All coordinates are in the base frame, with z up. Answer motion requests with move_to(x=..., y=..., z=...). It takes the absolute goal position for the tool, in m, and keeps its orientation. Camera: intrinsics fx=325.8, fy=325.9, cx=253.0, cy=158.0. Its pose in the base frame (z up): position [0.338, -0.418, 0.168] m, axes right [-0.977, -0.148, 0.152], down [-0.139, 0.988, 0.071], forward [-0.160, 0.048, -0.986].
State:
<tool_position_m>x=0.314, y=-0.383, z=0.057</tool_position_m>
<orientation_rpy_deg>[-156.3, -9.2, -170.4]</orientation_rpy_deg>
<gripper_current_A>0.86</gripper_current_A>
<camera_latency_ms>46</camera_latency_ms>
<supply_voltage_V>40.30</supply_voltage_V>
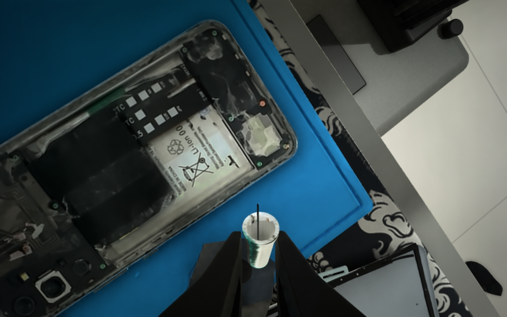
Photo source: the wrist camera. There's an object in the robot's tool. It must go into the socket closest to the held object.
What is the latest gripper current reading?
0.86 A

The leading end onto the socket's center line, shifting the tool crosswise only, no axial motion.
move_to(x=0.321, y=-0.383, z=0.057)
